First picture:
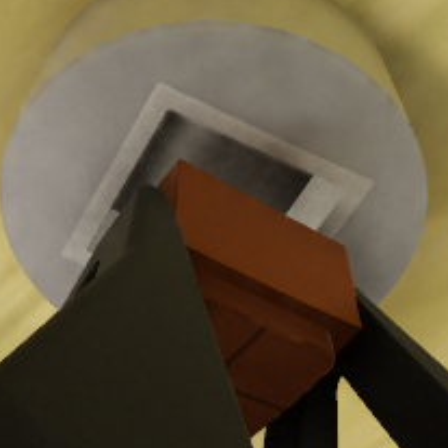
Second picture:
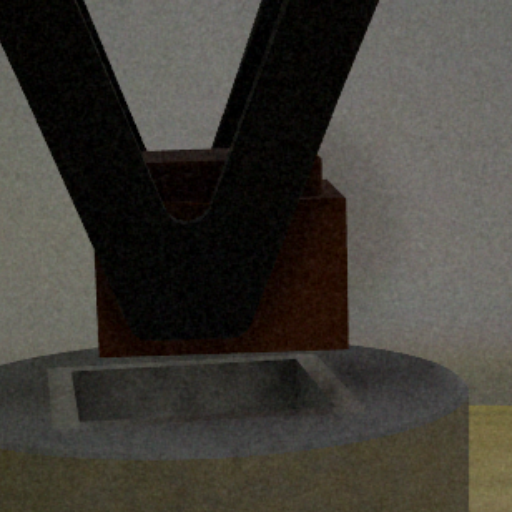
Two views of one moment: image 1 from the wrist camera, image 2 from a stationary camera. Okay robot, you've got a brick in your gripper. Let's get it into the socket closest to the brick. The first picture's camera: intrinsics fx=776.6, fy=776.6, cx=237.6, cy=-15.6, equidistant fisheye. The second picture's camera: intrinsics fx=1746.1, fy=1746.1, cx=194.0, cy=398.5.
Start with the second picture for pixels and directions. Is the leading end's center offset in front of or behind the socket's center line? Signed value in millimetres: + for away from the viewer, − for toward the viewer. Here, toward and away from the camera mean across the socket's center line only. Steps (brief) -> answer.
The second picture: leading end at [221, 333], socket at [195, 388]
The first picture: leading end at [210, 269], socket at [212, 223]
Let g be the gap along the axis, d the offset away from the second picture's camera, and s the offset to the right in the second picture
s ≈ 3.8 mm
In the second picture it looks 7.3 mm out along the axis: 0.98 g + 0.21 d = 7.3
In the first picture it looks -0.2 mm across the axis (right is positive): 0.84 d - 0.54 s = -0.2
Solving: g = 7.0 mm, d = 2.2 mm
Final answer: 2.2

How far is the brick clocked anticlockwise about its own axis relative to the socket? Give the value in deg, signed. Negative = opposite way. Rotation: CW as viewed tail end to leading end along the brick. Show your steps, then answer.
Across its leading end, its midline runs from [104, 337] to [339, 329]
Matched to the socket, that would run from [104, 339] to [337, 327]
So it's rolled about 6° clockwise
Final answer: -6

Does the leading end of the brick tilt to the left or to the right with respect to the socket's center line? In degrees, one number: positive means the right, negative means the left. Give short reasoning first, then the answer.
Leading end at [221, 333]
20 mm back along its center line: [217, 185]
If it were straight, that would be at [216, 185]
The difference has a component of 0.5 px to the right
At about 7.49 px/mm, that's 0.5 / 7.49 = 0.1 mm
Its tail end leans asin(0.1 / 20) = 0° that way
Final answer: 0

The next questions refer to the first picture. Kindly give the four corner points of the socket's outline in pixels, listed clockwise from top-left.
[168, 108], [346, 189], [249, 316], [85, 250]

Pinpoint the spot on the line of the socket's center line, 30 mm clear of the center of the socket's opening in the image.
[209, 351]

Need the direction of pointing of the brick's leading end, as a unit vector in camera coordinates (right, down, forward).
[-0.03, -0.34, 0.94]

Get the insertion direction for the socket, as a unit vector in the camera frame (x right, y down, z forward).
[-0.01, -0.33, 0.94]

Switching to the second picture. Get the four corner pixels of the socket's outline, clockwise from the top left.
[71, 371], [295, 358], [336, 406], [79, 421]

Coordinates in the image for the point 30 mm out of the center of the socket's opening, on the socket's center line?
[187, 165]

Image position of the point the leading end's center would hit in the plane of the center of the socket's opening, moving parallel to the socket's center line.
[223, 383]

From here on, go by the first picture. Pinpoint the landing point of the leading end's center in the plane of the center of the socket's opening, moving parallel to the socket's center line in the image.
[210, 243]
